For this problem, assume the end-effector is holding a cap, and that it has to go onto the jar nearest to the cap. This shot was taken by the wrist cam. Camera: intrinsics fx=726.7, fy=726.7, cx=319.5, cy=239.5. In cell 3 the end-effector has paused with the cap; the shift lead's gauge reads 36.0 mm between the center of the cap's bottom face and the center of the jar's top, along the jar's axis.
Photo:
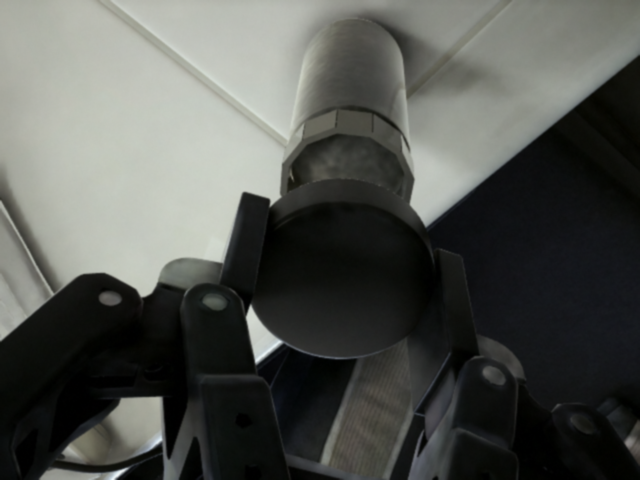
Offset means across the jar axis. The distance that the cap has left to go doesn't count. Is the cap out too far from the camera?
No
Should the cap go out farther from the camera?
Yes
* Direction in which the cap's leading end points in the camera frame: [0.03, -0.53, 0.85]
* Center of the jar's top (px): (346, 187)
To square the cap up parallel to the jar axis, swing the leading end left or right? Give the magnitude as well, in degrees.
Right, 1°
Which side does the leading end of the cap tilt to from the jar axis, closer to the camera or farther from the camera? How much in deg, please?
Farther, 5°
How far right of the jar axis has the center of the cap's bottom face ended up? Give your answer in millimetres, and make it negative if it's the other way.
-1
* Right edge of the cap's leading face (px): (431, 261)
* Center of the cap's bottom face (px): (340, 257)
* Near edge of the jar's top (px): (349, 126)
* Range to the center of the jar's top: 21.4 cm
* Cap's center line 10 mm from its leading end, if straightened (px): (339, 283)
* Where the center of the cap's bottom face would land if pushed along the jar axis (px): (344, 181)
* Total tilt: 5°
